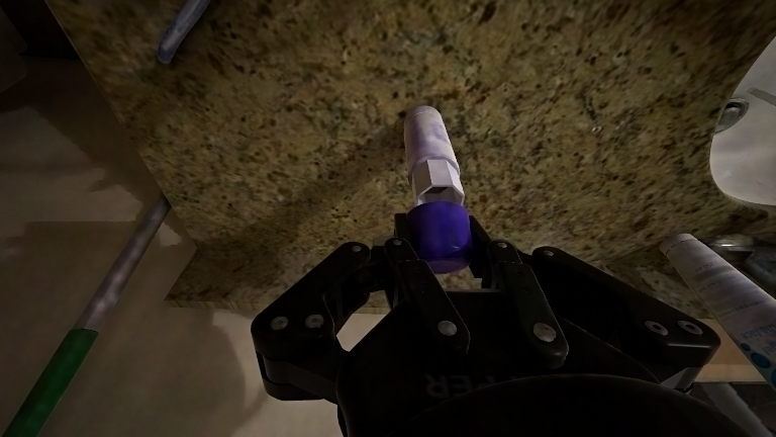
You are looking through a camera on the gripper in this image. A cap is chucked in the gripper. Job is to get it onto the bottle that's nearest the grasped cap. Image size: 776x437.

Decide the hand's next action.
Swing the cap's tail end 5.3° right and 17.9° closer to the camera, pivoting on its leading end. Shift the cap 3.3 mm right. Then push it straight on.
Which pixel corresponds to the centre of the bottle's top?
(439, 204)
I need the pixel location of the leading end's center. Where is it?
(436, 215)
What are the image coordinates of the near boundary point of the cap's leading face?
(431, 200)
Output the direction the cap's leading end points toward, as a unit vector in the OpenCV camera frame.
[0.00, -0.88, 0.47]
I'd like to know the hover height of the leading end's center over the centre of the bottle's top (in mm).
9.4 mm
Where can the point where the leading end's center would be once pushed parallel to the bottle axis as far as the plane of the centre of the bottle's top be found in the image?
(434, 205)
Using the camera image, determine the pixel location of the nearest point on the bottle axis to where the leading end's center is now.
(441, 214)
